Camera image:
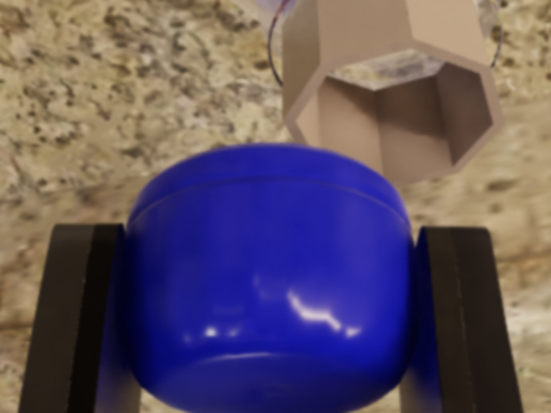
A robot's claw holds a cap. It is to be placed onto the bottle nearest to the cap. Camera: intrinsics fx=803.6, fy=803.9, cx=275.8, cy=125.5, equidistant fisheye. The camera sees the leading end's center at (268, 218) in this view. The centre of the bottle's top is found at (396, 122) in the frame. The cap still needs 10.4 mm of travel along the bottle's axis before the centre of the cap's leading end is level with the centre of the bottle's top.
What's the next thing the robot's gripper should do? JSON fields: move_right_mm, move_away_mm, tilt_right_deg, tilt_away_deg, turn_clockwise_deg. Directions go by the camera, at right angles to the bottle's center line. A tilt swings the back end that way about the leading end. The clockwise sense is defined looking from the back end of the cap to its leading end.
{"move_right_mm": 15.3, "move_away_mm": -3.1, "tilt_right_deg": 0, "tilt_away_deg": -4, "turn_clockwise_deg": 0}
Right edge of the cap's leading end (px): (406, 209)
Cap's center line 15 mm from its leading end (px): (269, 342)
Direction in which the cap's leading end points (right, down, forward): [-0.01, -0.80, 0.60]
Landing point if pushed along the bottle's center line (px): (269, 147)
